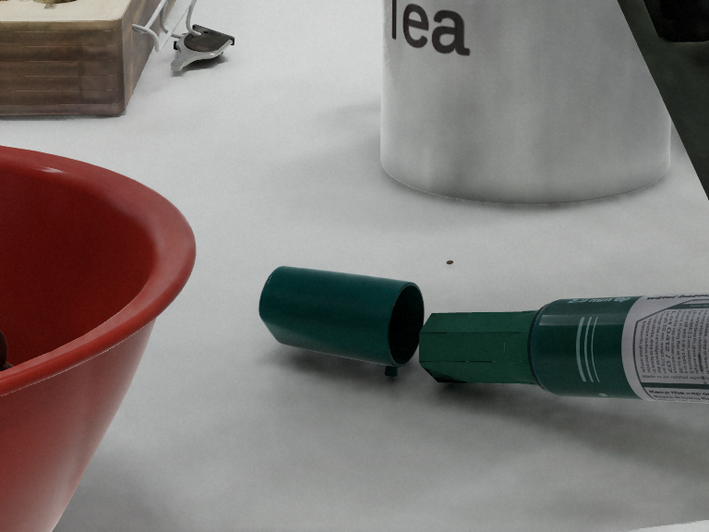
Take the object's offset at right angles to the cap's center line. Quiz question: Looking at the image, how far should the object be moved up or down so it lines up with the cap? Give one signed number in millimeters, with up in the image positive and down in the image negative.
+4 mm

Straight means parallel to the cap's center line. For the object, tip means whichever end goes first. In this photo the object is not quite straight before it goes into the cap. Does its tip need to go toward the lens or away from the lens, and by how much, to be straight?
Toward the lens, 13.8°

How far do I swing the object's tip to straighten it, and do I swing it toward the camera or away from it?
13.8°, toward the camera

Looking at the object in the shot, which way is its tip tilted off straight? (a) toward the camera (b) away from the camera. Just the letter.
b

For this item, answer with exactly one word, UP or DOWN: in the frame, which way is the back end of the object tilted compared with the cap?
UP

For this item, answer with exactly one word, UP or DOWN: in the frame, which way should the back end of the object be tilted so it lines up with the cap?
DOWN

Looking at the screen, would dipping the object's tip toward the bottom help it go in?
No
